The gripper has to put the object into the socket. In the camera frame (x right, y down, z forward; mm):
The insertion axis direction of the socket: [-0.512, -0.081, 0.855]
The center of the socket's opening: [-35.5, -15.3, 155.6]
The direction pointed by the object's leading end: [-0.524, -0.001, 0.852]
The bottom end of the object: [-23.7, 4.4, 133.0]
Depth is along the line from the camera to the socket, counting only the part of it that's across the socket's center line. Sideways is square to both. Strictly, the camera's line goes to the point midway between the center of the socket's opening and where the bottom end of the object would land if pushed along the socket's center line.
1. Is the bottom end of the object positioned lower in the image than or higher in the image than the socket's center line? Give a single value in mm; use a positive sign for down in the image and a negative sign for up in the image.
18

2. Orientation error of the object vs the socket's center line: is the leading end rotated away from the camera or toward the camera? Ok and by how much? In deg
0°

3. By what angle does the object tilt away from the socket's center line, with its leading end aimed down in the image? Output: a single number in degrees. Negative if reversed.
5
